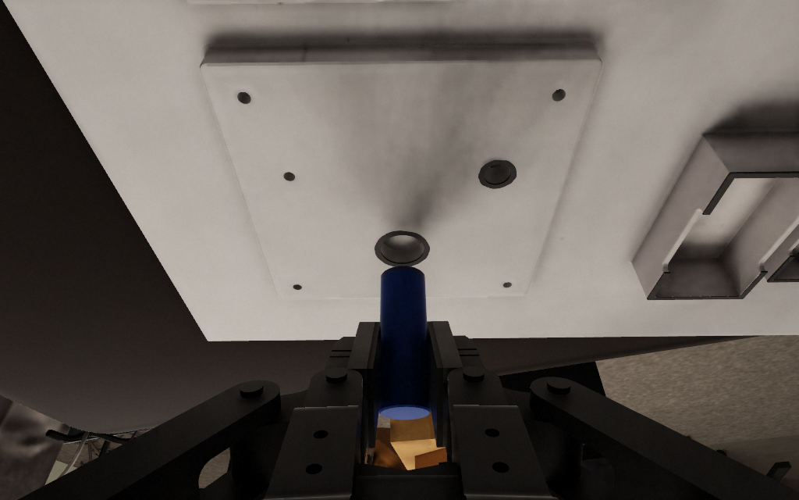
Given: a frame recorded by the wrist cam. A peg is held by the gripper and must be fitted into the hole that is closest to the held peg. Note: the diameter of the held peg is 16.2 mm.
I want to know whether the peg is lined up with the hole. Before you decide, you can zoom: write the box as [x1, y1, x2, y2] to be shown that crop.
[280, 190, 570, 480]
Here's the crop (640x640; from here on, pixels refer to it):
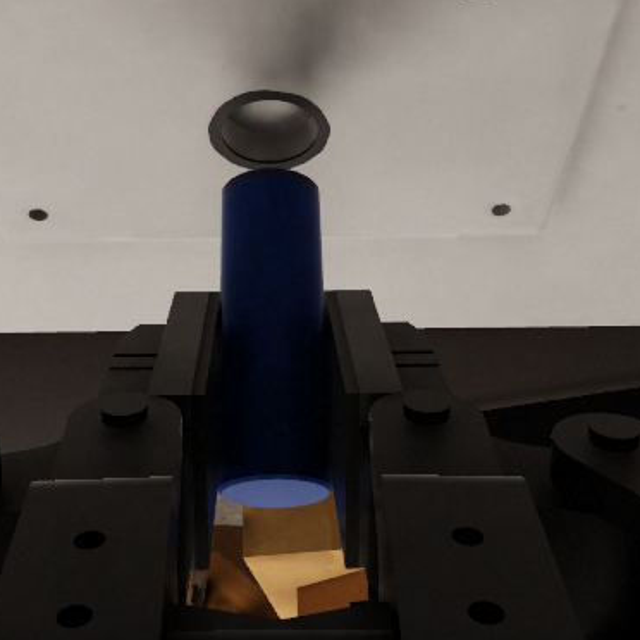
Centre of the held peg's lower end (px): (270, 191)
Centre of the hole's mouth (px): (269, 133)
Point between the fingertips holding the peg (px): (273, 373)
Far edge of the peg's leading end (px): (270, 215)
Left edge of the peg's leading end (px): (221, 192)
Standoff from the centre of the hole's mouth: 15.6 mm
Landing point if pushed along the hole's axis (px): (269, 121)
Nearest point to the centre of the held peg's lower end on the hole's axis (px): (270, 202)
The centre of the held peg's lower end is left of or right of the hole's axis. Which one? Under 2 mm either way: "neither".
neither
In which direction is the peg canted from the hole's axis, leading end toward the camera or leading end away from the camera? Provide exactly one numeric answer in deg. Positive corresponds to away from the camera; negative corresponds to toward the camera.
-8
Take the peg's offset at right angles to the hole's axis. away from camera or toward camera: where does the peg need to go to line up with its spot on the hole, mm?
away from camera, 3.1 mm
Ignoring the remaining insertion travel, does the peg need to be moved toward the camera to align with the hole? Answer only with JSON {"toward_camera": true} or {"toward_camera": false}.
{"toward_camera": false}
